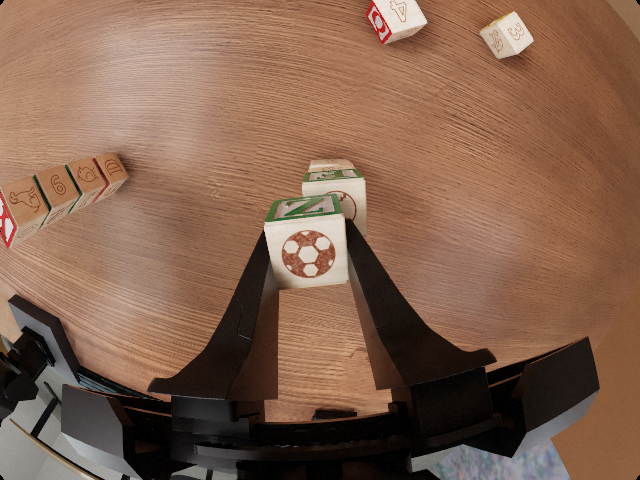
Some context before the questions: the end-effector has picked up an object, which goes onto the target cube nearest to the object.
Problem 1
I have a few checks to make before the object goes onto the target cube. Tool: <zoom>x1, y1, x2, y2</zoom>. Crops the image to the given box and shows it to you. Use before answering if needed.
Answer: <zoom>220, 90, 420, 290</zoom>
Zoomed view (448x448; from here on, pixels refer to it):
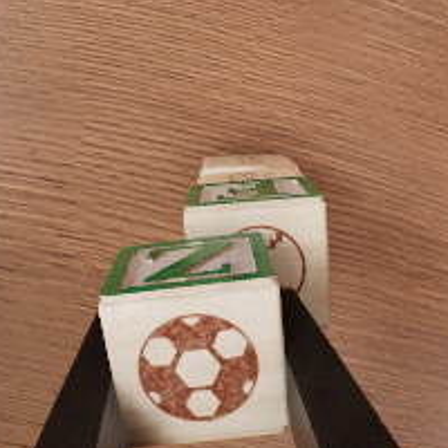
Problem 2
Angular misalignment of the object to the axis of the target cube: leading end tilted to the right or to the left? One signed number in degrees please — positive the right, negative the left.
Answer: 0
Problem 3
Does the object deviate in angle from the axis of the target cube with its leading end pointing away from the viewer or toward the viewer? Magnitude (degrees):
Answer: 1 deg toward
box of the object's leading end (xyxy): [119, 229, 274, 374]
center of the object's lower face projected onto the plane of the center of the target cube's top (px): (200, 303)
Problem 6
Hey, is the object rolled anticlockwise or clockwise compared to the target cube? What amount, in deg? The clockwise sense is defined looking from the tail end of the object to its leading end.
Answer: 1 deg anticlockwise
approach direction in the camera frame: [-0.02, -0.39, 0.92]
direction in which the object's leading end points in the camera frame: [-0.02, -0.41, 0.91]
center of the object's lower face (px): (199, 305)
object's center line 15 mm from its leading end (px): (199, 334)
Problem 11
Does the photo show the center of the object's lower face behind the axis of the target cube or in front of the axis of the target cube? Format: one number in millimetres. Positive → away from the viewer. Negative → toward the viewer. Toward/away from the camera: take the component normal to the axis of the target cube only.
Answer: +6
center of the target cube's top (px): (260, 270)
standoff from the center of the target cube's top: 1 mm
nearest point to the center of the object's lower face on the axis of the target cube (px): (260, 271)
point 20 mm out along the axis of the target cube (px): (268, 303)
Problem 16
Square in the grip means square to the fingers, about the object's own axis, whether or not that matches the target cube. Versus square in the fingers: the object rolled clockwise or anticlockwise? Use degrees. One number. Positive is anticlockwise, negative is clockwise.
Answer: 0
